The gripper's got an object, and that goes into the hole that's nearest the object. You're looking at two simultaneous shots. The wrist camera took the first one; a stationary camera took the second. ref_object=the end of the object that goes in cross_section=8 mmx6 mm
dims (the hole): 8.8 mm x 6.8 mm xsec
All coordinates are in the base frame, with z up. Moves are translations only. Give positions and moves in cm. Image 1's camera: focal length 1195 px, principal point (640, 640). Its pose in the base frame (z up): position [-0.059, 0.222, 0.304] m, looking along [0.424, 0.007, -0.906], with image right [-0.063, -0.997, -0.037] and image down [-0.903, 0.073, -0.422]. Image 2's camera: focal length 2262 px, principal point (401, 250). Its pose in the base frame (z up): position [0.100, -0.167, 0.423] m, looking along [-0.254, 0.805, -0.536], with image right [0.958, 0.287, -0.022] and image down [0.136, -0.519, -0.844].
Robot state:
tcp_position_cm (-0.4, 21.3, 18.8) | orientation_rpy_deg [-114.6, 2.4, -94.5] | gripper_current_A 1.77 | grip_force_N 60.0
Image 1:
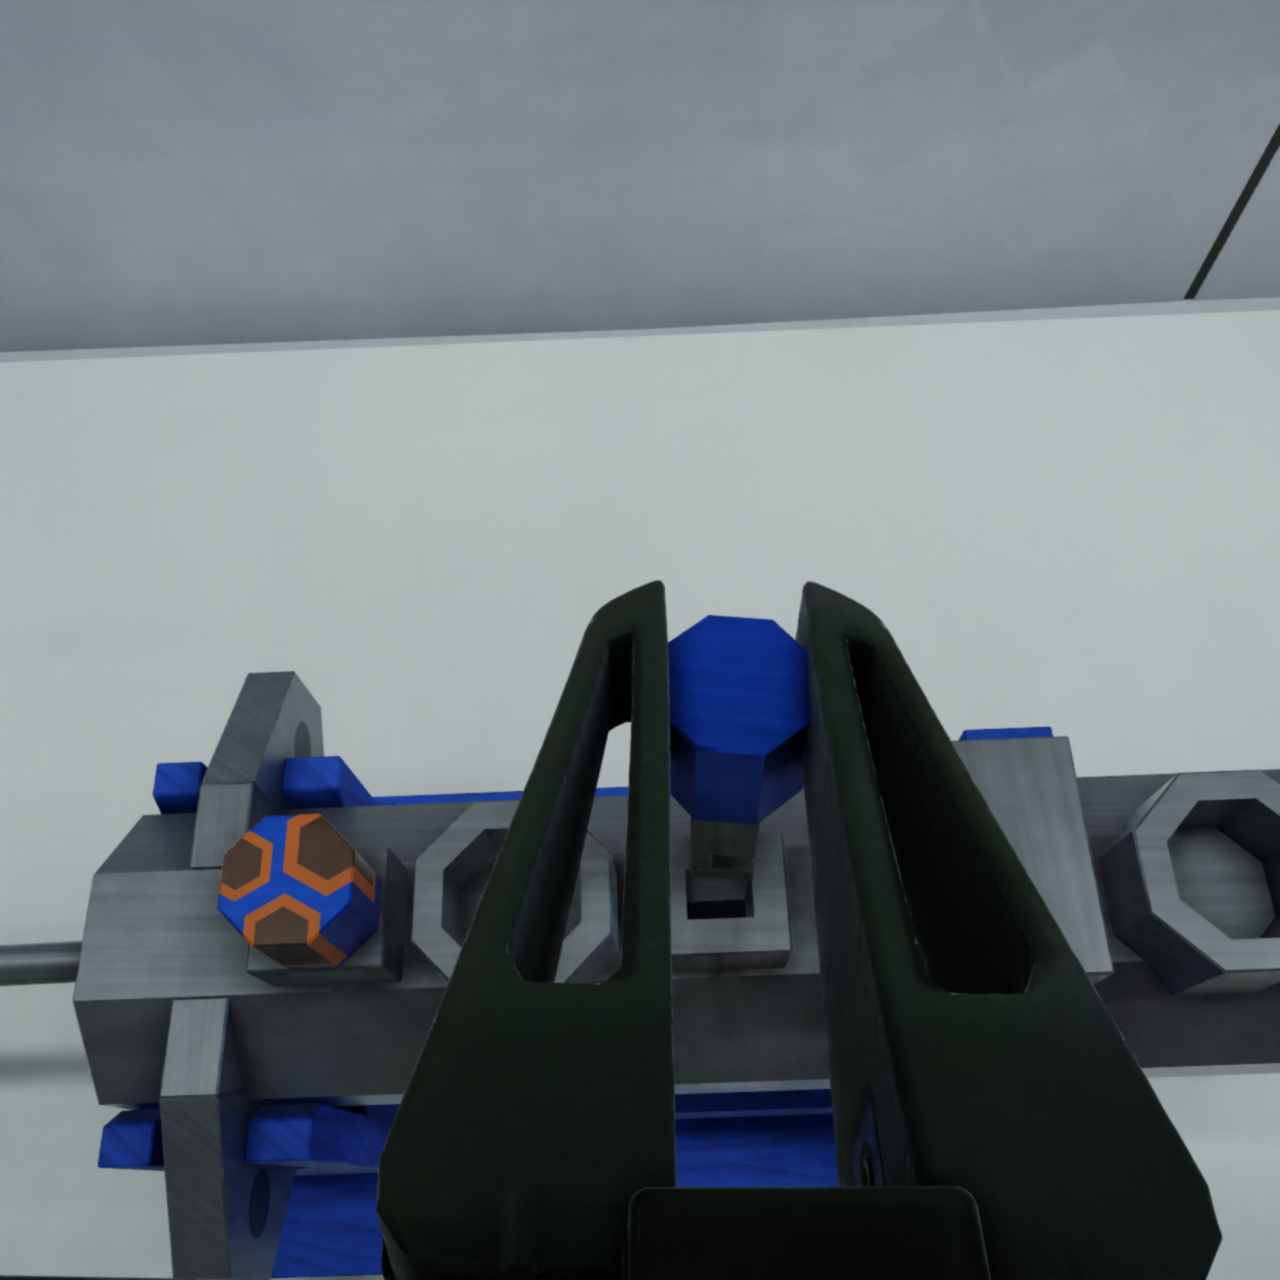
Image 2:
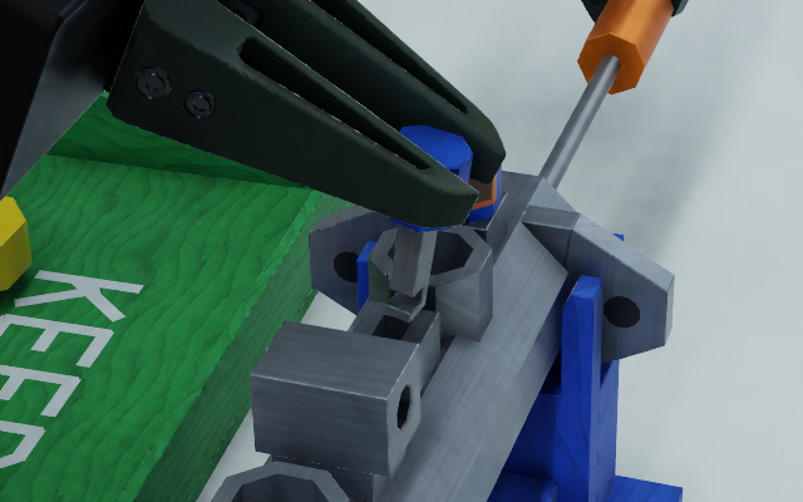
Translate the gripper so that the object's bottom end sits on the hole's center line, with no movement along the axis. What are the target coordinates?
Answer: (-0.7, 21.4, 18.8)
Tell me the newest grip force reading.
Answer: 60.0 N
